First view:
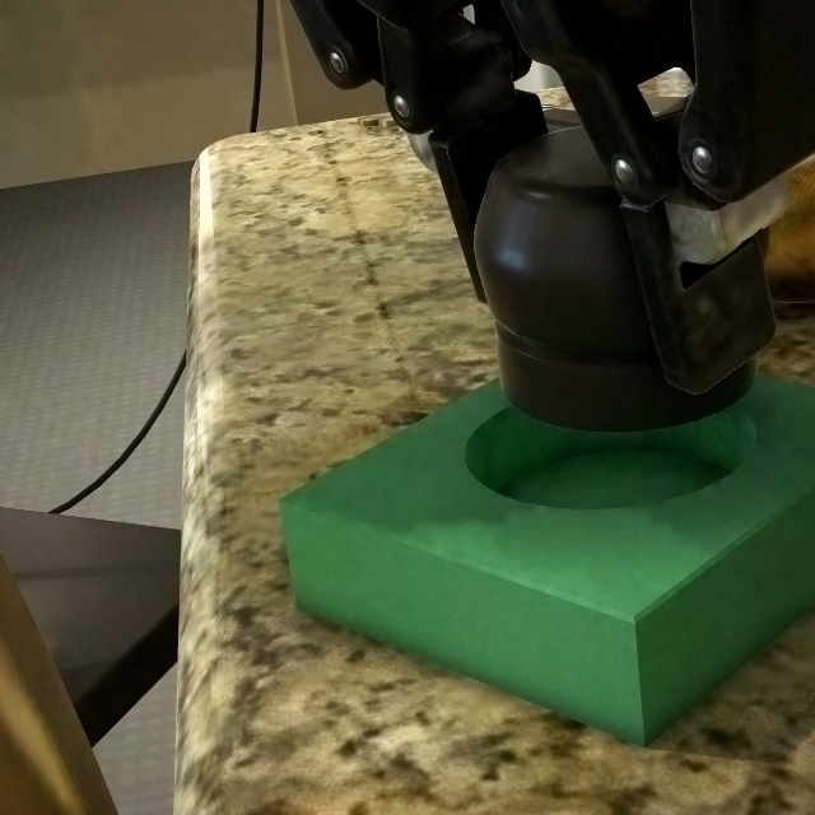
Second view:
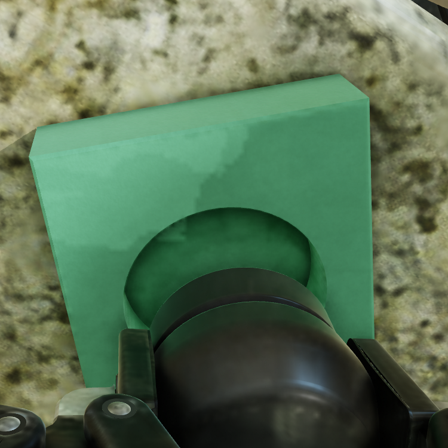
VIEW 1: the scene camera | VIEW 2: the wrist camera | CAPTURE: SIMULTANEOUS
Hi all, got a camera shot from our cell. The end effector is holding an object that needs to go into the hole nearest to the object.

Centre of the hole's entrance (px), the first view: (608, 440)
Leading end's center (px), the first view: (628, 377)
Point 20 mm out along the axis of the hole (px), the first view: (600, 339)
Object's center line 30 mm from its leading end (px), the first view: (620, 224)
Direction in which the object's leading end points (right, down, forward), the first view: [0.10, 0.90, 0.42]
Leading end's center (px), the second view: (238, 347)
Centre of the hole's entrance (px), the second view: (225, 300)
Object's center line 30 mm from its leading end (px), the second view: (258, 431)
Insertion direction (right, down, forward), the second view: [-0.02, -0.43, 0.90]
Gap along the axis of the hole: 9 mm
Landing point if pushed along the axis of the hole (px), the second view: (232, 326)
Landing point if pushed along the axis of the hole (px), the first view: (631, 421)
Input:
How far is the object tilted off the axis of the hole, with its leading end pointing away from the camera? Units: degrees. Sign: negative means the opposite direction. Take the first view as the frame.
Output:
1.1
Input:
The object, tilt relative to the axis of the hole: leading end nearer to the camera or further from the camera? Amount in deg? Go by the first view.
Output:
Further, 1.1°
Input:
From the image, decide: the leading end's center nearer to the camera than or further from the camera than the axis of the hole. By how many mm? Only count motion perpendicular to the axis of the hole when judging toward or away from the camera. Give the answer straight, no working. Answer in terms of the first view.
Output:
Further, 7 mm
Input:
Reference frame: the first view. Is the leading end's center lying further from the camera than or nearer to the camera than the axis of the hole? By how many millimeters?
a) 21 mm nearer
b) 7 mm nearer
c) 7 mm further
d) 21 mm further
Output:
c
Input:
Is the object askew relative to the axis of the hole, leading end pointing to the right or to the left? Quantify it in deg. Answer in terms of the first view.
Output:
Left, 1.3°
